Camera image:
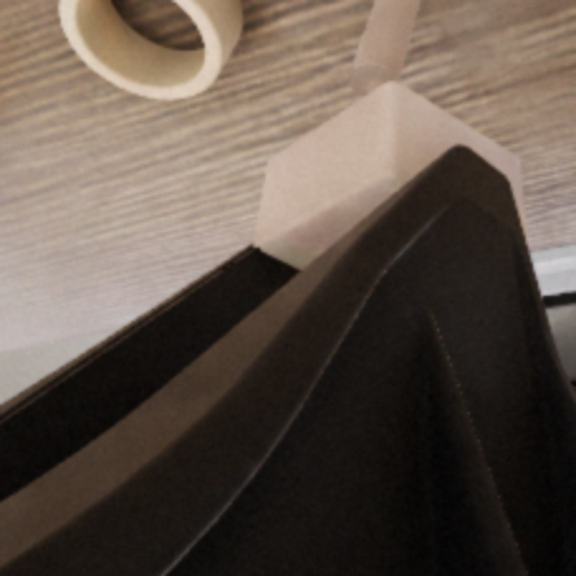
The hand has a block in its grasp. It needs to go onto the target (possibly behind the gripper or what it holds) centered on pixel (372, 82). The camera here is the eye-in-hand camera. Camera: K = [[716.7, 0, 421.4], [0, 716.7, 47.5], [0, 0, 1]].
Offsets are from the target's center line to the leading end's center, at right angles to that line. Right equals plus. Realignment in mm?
-6.7 mm
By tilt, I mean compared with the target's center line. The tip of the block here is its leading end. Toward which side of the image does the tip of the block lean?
Left
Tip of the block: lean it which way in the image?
Right
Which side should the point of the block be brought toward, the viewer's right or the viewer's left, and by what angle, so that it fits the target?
The viewer's right, 10°
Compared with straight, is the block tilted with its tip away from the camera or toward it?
It's tilted with its tip toward the camera.
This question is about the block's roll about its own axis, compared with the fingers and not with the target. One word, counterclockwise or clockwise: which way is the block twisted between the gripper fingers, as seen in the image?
counterclockwise
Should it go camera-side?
Yes.
